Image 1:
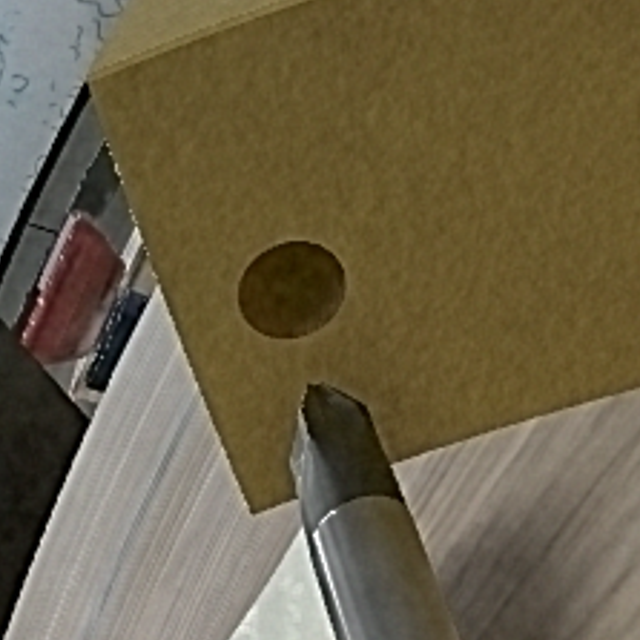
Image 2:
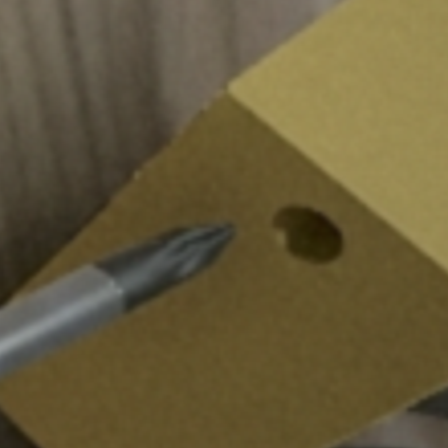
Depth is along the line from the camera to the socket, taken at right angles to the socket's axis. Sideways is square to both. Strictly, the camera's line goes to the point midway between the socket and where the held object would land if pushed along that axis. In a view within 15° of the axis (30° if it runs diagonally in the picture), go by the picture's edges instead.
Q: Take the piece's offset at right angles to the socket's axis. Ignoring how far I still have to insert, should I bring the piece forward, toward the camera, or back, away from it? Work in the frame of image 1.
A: I should bring it forward.
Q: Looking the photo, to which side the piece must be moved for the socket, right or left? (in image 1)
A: Left
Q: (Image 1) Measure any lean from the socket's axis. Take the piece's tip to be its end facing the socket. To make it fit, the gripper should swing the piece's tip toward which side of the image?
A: Right
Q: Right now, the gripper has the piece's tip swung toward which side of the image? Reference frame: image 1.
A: Left
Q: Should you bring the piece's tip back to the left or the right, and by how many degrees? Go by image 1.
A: The right, 11.5°
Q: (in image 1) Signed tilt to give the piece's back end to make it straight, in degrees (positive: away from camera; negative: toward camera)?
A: -6.5°
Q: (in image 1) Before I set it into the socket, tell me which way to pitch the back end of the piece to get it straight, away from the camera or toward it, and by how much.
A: Toward the camera by 6.5°
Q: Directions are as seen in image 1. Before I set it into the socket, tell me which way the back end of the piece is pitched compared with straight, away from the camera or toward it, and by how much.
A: Away from the camera by 6.5°
